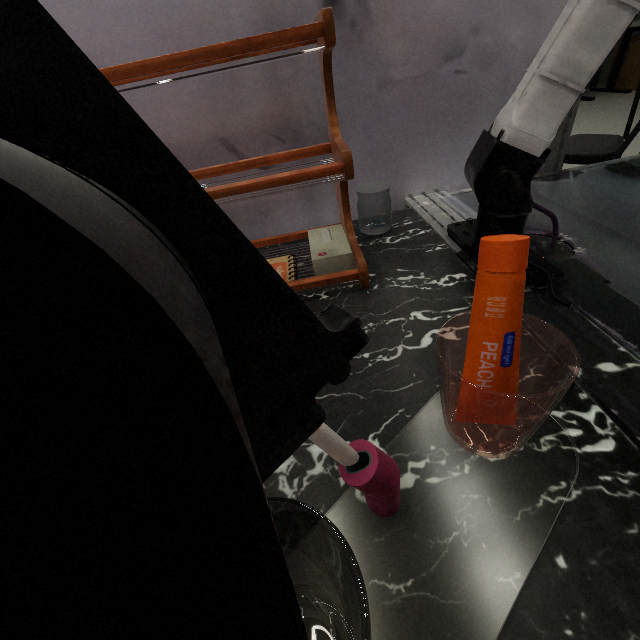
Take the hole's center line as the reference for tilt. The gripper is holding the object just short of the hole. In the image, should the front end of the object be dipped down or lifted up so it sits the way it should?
up
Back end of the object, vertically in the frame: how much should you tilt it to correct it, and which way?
6°, down
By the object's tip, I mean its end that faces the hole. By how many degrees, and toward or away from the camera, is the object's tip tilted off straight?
6 degrees, toward the camera.
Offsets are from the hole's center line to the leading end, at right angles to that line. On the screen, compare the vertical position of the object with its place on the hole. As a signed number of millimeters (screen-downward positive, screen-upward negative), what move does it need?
-1.6 mm
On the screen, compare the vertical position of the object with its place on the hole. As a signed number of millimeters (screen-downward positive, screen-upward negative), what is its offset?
+1.6 mm
